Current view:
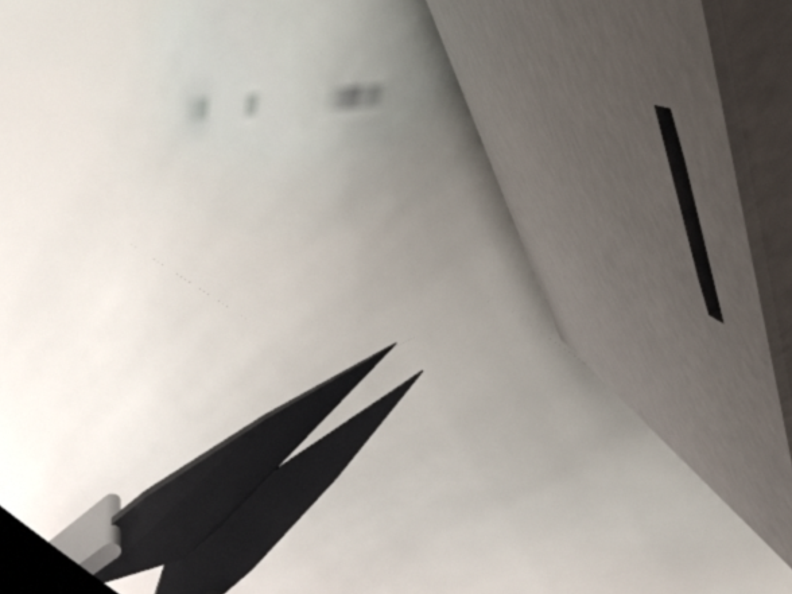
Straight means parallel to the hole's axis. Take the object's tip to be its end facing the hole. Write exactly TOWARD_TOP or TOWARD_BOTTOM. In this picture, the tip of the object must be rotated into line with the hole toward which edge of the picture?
TOWARD_BOTTOM
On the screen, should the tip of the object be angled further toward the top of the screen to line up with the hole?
No
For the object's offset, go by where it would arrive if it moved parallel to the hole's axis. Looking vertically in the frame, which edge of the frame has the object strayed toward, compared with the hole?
The top edge
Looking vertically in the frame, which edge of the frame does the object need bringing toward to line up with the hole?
The bottom edge
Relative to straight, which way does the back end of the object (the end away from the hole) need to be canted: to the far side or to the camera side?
Camera side
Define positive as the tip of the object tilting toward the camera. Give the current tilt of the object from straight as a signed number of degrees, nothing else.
2
